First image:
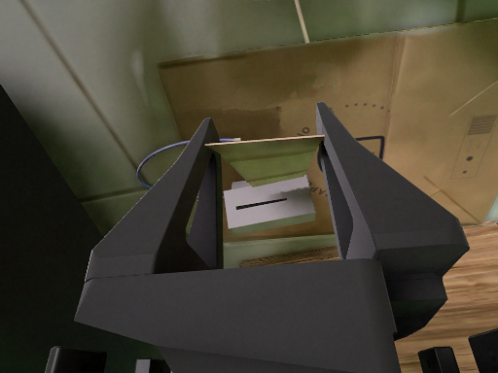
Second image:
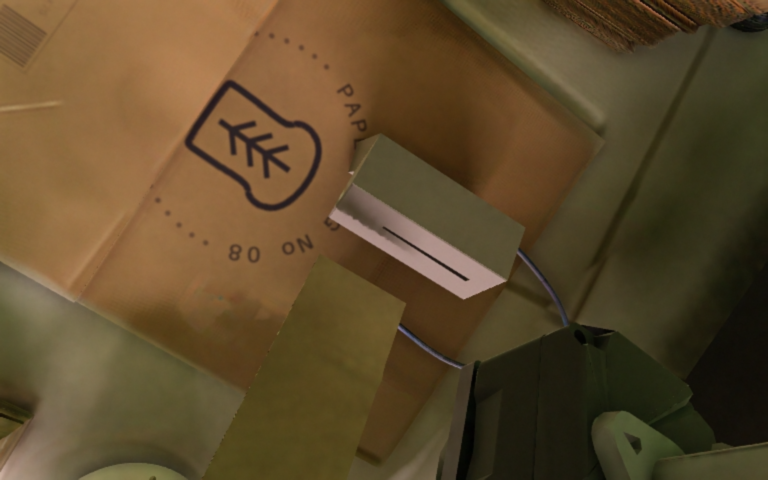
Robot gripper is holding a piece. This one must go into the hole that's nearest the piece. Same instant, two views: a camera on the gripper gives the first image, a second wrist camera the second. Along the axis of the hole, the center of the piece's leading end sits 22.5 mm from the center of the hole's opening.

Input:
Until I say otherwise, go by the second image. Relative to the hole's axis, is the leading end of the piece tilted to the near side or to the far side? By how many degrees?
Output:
15 degrees to the far side
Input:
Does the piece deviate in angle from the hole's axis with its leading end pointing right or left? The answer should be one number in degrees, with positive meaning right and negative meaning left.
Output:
-4
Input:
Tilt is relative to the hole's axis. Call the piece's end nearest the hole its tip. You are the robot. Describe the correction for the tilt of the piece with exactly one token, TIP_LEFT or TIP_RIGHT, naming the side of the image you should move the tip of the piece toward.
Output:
TIP_RIGHT
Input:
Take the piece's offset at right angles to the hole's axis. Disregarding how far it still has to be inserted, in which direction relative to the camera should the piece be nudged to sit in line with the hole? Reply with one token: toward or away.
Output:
toward
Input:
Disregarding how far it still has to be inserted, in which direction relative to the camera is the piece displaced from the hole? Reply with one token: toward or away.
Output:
away
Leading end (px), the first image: (278, 181)
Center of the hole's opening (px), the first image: (261, 203)
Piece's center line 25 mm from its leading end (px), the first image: (277, 178)
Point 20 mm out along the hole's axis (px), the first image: (258, 196)
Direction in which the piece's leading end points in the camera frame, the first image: [0.12, 0.09, 0.99]
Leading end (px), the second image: (363, 279)
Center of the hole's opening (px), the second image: (425, 254)
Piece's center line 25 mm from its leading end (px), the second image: (344, 323)
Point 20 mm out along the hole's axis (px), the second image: (409, 291)
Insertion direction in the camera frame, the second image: [0.40, -0.79, 0.46]
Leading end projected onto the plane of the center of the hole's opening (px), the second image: (383, 239)
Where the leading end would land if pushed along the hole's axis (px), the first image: (280, 190)
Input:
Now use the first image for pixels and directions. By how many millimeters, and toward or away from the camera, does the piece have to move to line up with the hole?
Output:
6.7 mm toward the camera.
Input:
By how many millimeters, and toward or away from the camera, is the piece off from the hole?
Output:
6.7 mm away from the camera.
